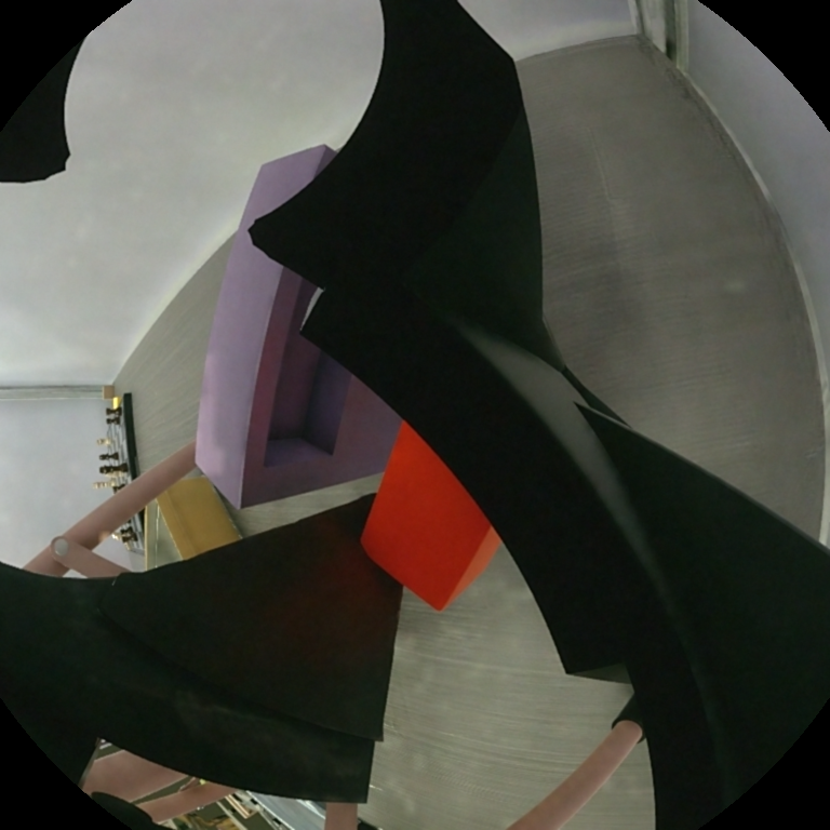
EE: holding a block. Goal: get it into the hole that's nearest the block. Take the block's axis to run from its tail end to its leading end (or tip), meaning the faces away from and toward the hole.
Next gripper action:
Tilt the block's tail end 6° up in the image, pivoting on its leading end. Move the block 8.1 mm up in the image and 12.1 mm toward the camera. Then guide it straight in.
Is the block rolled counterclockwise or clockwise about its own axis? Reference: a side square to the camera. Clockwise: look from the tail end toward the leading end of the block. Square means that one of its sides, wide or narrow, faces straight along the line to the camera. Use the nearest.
counterclockwise
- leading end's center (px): [418, 454]
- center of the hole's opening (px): [318, 373]
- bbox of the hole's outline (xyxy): [262, 265, 374, 468]
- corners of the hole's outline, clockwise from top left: [306, 265], [374, 291], [332, 456], [262, 468]
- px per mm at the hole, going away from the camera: 2.7
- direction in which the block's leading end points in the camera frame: [-0.76, -0.43, 0.49]
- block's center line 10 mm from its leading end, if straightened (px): [453, 471]
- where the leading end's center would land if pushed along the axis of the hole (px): [333, 413]
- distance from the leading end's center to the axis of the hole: 14.5 mm
